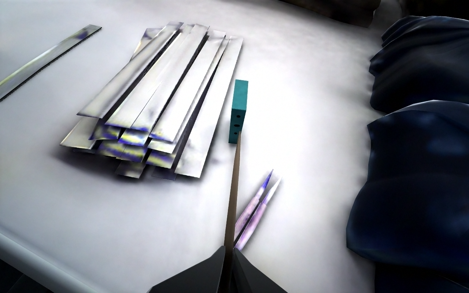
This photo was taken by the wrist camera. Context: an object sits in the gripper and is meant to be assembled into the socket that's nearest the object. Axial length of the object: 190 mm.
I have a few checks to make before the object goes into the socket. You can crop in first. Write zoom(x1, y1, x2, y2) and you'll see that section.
zoom(190, 80, 290, 180)
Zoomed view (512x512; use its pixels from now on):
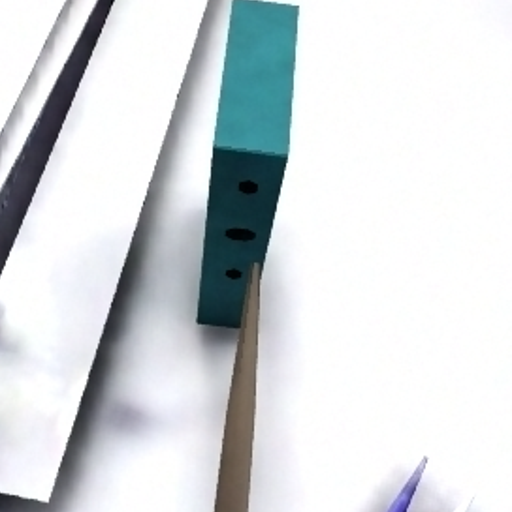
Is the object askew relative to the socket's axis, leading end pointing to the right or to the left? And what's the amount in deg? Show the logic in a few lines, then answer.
Leading end at [255, 266]
30 mm back along its center line: [242, 391]
If it were straight, that would be at [244, 391]
The difference has a component of 1.2 px to the left
At about 5.08 px/mm, that's 1.2 / 5.08 = 0.2 mm
Its rear end leans asin(0.2 / 30) = 0° that way
=> 0°
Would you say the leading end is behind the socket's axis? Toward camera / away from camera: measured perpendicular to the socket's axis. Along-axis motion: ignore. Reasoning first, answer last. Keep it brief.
Leading end at [255, 266], socket at [240, 234]
Gap along the axis ≈ 10.7 mm
Pushed straight in, it lands at [258, 226]
Its miss has a component of 9.6 px toward the viewer
Scale that way ≈ 2.7 px/mm
Offset = 9.6 / 2.7 = 3.6 mm
=> no
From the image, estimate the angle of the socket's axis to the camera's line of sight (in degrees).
53°
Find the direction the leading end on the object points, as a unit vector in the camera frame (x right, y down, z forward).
[0.10, -0.88, 0.47]
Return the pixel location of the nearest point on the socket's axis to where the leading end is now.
[236, 273]
